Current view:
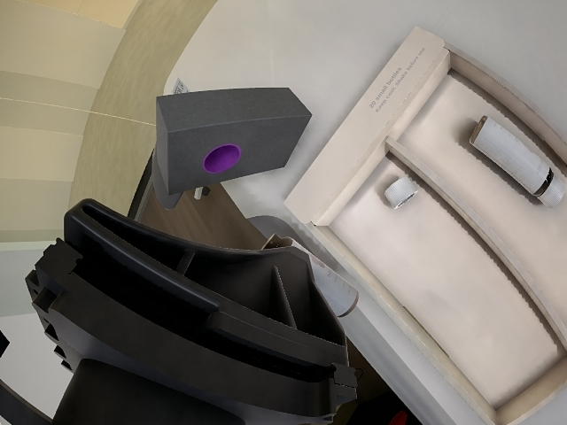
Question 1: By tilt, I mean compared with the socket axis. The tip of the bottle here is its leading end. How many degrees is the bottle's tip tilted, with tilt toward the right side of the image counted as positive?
-22.9°

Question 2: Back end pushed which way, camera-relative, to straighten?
Toward the camera.

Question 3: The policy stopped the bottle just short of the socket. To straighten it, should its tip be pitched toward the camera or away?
Its tip should be pitched away from the camera.

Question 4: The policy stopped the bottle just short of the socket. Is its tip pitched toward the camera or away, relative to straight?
Its tip is pitched toward the camera.
